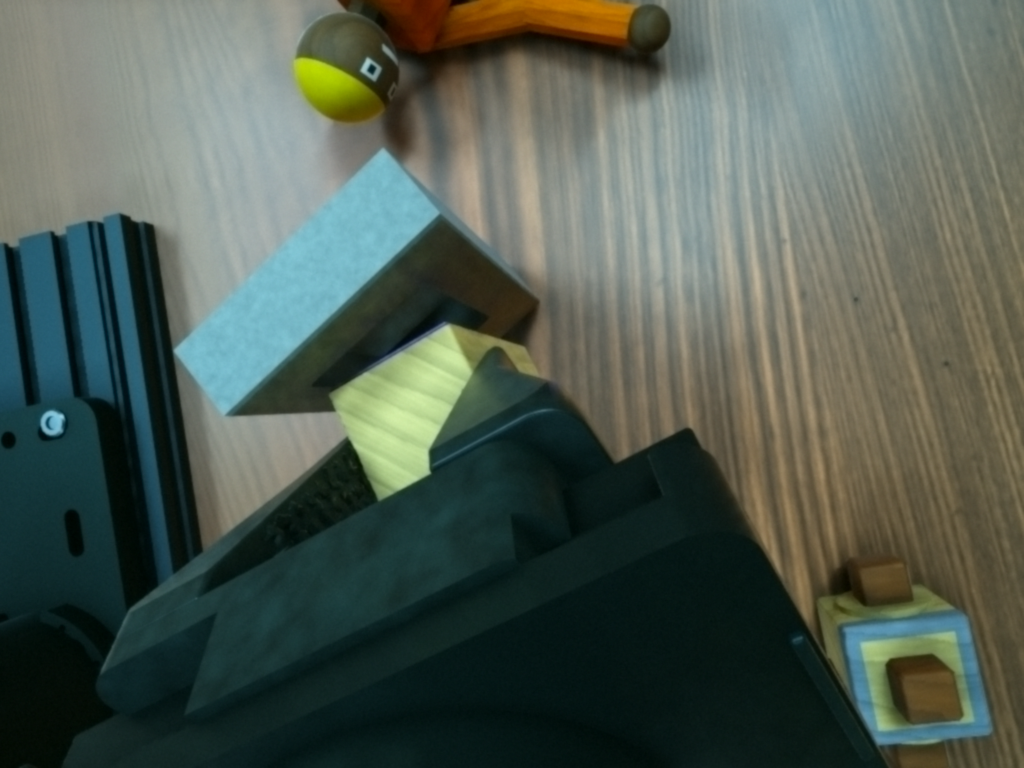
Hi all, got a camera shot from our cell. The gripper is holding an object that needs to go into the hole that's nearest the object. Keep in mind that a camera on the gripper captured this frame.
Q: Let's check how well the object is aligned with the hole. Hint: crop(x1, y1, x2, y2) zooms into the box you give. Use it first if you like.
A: crop(210, 120, 590, 500)
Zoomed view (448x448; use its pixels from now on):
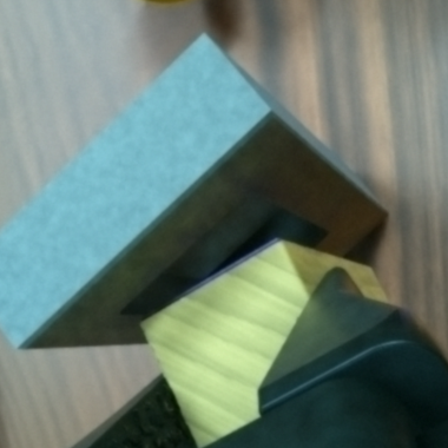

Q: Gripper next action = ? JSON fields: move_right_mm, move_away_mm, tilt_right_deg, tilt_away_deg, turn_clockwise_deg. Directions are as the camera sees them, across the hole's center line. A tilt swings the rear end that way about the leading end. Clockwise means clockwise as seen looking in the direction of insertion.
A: {"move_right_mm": -1.9, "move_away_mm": -0.4, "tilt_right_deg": 13, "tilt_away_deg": 0, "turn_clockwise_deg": 3}

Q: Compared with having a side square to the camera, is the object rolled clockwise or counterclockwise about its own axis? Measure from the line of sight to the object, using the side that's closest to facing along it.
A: counterclockwise
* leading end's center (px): [270, 287]
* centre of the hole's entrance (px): [241, 266]
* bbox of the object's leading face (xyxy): [134, 234, 370, 323]
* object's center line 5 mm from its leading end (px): [280, 308]
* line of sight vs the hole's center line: 75°
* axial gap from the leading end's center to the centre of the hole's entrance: 7 mm
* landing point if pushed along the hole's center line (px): [248, 261]
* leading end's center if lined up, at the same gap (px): [263, 292]
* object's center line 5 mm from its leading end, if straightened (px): [285, 305]
